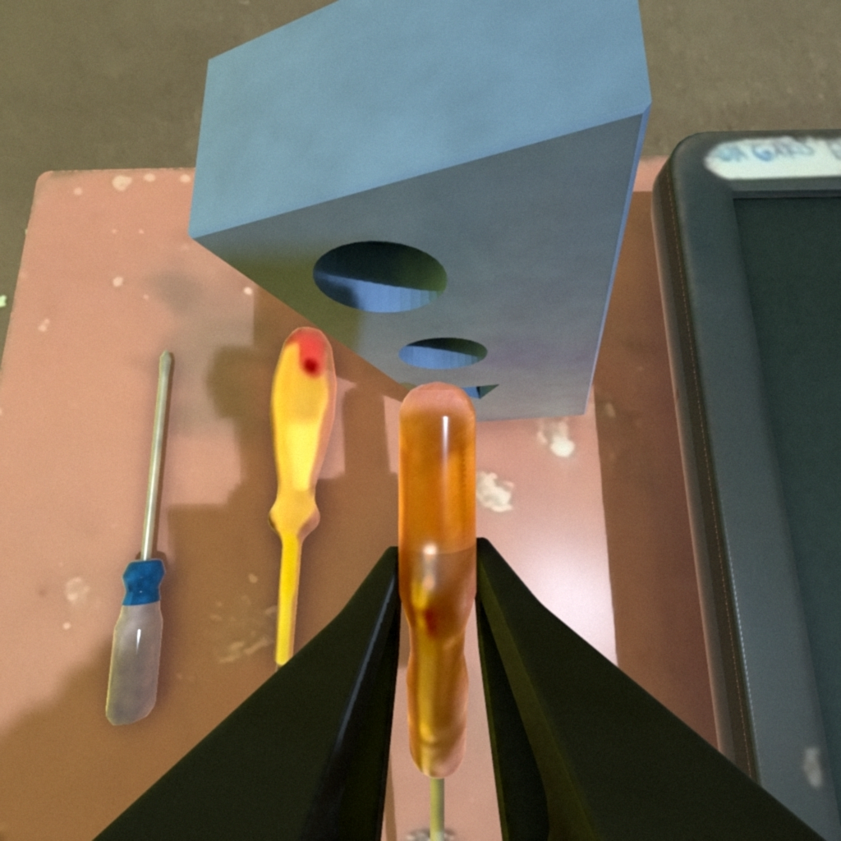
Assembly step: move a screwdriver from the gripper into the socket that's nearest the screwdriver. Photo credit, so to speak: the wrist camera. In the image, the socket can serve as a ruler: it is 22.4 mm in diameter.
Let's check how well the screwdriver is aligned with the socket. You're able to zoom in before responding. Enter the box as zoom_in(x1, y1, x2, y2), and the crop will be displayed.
zoom_in(220, 280, 610, 670)
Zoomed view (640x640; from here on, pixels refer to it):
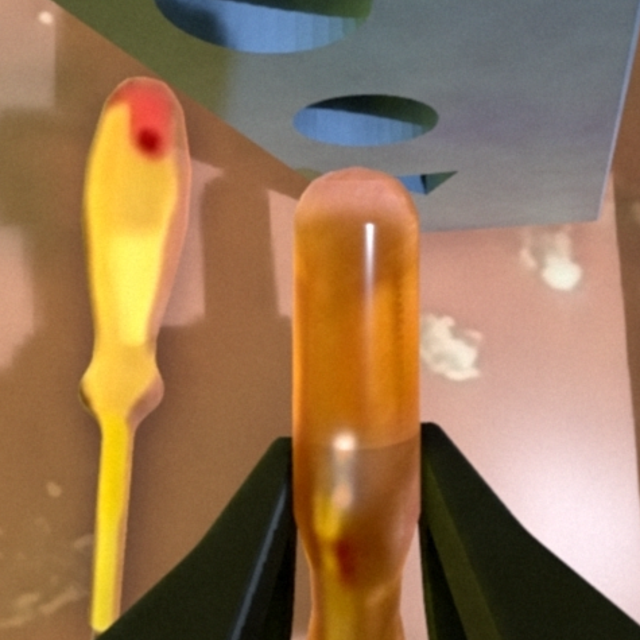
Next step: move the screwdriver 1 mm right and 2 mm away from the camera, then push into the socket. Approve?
No. Swing the screwdriver's rear end 16° towards the camera, pivoting on its leading end. Then make that move, and slide it straight in.
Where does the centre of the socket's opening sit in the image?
[365, 122]
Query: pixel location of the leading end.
[356, 166]
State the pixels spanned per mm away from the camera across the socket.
2.3
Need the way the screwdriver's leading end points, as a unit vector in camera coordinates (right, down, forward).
[0.00, -1.00, -0.08]
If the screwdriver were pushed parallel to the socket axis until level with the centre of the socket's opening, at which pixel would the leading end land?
[355, 117]
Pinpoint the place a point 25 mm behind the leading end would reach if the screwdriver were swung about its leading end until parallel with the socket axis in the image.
[358, 336]
